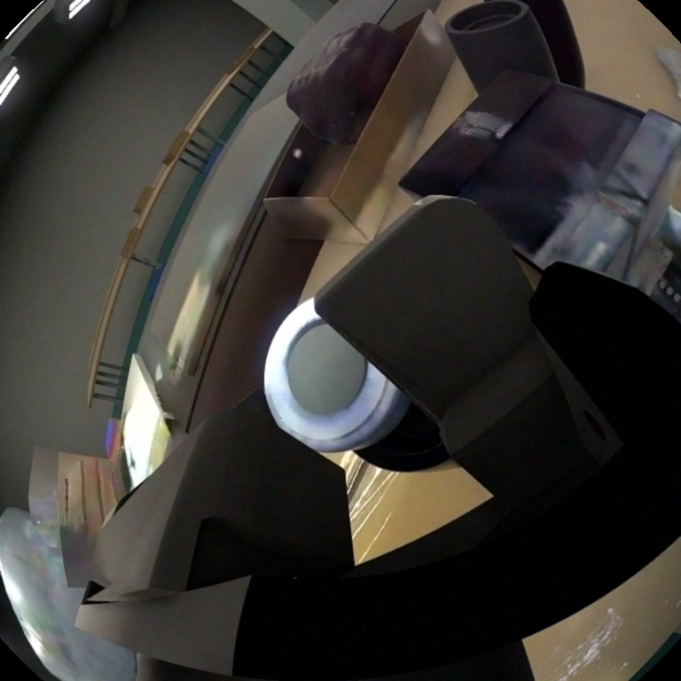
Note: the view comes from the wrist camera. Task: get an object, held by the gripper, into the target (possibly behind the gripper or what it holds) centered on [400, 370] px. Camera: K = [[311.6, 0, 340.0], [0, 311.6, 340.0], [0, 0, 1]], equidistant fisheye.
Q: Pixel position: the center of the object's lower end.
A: (343, 374)
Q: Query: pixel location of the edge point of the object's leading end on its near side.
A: (413, 396)
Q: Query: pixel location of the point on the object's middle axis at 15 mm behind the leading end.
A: (322, 368)
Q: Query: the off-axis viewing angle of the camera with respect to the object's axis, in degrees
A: 31°
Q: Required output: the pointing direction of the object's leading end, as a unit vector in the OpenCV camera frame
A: [0.51, 0.23, 0.83]
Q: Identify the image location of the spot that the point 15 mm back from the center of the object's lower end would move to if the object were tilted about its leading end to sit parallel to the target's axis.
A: (316, 366)
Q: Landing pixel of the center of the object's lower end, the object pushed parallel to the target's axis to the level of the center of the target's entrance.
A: (352, 376)
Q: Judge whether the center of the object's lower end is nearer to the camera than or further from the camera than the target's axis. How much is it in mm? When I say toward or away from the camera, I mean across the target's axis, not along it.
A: Further, 20.8 mm
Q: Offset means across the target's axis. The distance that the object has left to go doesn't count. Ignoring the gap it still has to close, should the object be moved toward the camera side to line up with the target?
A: Yes
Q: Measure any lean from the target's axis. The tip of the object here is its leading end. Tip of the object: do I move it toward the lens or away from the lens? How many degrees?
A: Toward the lens, 10°
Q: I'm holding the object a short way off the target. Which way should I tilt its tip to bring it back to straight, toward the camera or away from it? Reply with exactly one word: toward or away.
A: toward
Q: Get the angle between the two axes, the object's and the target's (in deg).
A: 10°
